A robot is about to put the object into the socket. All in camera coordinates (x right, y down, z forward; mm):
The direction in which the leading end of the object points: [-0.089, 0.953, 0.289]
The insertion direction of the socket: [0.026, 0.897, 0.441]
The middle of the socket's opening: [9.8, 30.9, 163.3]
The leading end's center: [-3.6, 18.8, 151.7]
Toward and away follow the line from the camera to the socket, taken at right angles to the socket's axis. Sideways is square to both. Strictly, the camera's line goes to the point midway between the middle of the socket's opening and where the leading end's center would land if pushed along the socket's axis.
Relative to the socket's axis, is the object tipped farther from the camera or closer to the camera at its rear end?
farther

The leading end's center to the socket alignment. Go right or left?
right

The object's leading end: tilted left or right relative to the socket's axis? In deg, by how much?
6.5° left

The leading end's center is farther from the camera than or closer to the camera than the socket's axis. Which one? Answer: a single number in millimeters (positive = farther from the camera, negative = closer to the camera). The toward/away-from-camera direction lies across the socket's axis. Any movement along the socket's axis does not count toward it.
-5.1
